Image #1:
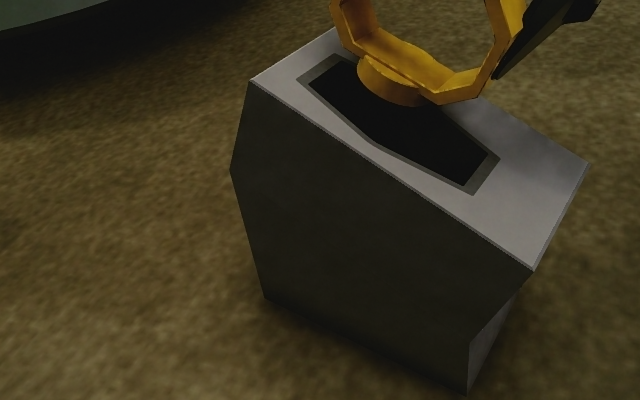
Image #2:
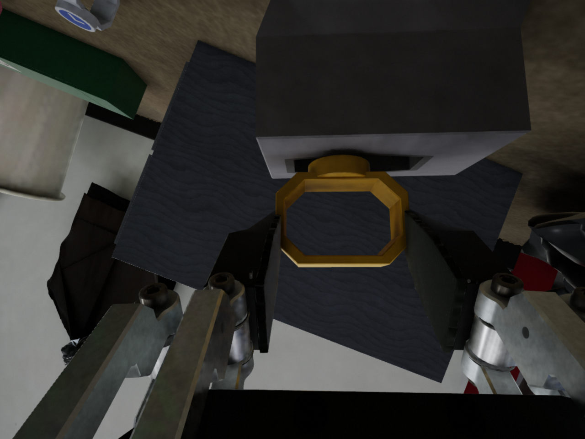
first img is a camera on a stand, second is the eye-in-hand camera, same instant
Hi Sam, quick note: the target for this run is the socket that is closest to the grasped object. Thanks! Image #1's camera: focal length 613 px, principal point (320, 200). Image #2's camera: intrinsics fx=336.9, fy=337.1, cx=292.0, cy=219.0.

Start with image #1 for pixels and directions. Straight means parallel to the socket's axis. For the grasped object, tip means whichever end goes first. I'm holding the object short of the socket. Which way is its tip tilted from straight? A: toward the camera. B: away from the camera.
A
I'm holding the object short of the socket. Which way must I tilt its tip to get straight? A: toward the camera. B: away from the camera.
B
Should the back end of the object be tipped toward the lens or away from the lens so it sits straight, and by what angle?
Toward the lens, 4°
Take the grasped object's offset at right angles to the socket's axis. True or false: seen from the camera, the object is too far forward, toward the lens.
False
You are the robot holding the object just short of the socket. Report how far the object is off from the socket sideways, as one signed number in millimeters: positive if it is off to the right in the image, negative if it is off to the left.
-5 mm
